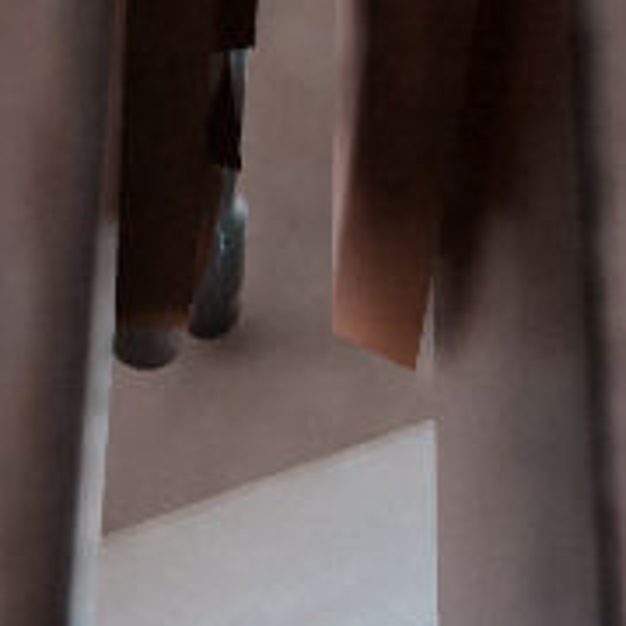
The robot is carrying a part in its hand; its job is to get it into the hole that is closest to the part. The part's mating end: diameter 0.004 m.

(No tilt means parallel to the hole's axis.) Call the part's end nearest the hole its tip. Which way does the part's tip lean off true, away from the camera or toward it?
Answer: Away
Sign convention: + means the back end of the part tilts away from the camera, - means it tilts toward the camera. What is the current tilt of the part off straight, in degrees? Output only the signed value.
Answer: -10
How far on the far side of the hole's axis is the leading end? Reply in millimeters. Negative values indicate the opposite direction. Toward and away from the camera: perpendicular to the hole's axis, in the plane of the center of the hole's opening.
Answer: 2
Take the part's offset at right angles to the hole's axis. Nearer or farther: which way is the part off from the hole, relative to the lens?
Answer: Farther
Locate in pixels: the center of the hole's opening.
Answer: [145, 336]
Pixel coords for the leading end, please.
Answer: [206, 320]
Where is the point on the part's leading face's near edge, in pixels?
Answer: [203, 349]
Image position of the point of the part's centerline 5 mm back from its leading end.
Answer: [209, 280]
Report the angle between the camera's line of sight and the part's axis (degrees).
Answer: 26
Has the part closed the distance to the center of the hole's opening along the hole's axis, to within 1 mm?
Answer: Yes
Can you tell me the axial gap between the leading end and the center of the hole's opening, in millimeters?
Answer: 0
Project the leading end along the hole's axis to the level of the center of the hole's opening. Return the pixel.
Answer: [206, 320]
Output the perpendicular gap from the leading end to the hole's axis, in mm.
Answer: 4
